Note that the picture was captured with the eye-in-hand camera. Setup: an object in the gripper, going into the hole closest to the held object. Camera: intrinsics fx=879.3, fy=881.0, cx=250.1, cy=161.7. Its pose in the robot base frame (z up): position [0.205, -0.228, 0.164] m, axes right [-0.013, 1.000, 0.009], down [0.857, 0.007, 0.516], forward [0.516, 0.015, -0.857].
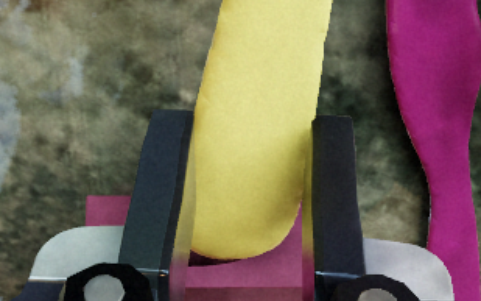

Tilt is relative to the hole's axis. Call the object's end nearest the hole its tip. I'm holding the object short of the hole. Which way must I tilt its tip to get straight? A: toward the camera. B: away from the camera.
B
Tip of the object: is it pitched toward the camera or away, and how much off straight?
Toward, 13°
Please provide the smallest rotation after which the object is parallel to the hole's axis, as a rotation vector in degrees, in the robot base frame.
[1, 13, -1]
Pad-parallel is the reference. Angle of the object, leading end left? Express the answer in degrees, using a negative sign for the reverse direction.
4
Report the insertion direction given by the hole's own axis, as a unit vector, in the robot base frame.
[0.84, -0.08, -0.54]
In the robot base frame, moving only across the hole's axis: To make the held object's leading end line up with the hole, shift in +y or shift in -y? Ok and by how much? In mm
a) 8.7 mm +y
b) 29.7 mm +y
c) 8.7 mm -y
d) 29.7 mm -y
c
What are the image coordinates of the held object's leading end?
[229, 255]
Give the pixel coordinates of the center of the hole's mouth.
[184, 251]
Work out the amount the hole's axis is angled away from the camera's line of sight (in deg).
20°
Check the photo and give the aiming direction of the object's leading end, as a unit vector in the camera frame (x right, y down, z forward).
[-0.09, 0.63, 0.77]
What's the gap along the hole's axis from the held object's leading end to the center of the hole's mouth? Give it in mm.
1.7 mm
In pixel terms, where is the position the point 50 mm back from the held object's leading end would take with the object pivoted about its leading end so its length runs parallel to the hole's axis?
[255, 137]
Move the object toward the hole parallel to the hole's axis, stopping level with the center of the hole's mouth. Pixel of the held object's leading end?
[228, 258]
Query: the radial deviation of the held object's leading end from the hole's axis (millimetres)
8.8 mm
